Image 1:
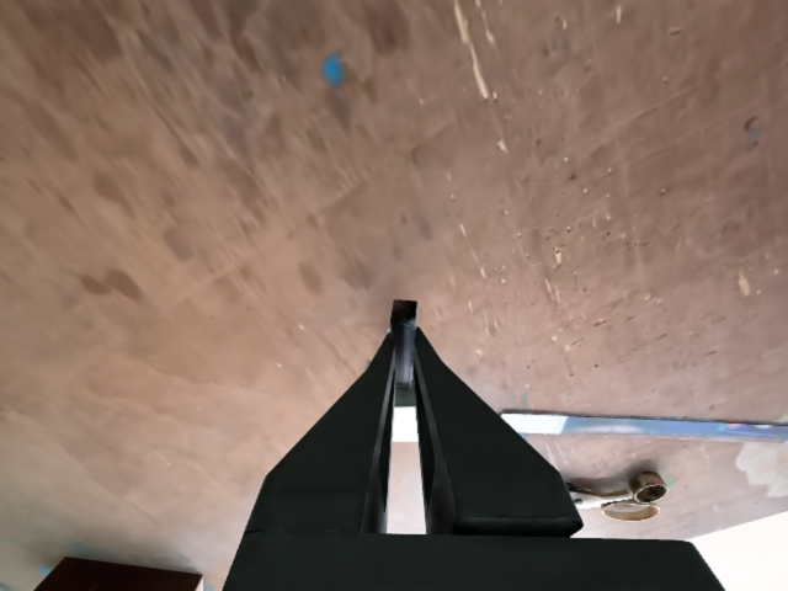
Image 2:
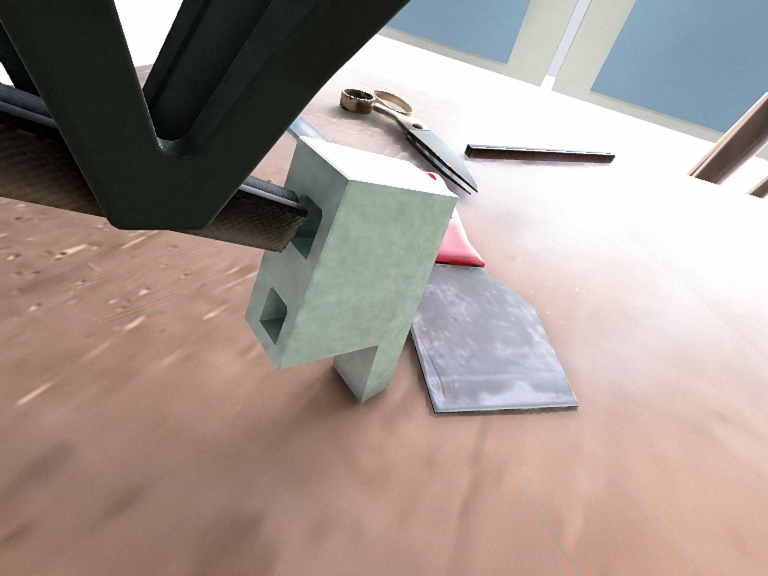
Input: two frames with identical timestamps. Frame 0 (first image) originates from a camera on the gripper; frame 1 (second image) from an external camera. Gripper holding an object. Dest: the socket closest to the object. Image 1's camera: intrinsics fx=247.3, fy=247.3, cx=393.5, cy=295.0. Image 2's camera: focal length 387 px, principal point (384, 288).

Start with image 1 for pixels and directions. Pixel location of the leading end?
(403, 375)
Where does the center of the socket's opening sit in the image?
(401, 379)
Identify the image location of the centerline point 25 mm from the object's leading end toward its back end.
(403, 354)
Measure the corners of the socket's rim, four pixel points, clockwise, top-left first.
(391, 369), (409, 369), (410, 389), (392, 389)
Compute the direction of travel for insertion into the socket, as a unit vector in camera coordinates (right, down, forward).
[0.02, 0.80, 0.60]
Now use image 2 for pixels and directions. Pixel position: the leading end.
(286, 221)
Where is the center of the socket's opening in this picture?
(304, 225)
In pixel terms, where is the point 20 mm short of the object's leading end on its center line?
(203, 194)
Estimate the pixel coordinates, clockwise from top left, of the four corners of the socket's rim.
(302, 190), (324, 212), (306, 260), (286, 237)
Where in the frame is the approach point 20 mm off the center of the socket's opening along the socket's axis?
(218, 221)
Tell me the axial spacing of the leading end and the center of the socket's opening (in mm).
3.9 mm
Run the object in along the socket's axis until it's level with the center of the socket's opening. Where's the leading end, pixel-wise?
(301, 221)
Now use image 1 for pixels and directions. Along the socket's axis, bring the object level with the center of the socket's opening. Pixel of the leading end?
(403, 379)
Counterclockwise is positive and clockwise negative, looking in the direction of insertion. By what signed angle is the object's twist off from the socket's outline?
-8°
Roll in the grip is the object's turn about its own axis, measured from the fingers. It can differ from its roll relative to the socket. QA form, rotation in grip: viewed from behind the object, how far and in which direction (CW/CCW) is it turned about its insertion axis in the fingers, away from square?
7° CW
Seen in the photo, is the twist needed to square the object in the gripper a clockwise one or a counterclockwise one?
It's a counterclockwise twist.
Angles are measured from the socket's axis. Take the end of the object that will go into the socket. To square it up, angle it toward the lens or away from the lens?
Toward the lens
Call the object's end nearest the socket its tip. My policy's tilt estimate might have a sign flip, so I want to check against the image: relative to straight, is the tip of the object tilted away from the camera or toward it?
The tip is tilted away from the camera.
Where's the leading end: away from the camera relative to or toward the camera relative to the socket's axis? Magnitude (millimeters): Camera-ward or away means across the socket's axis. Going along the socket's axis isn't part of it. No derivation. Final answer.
0.0 mm
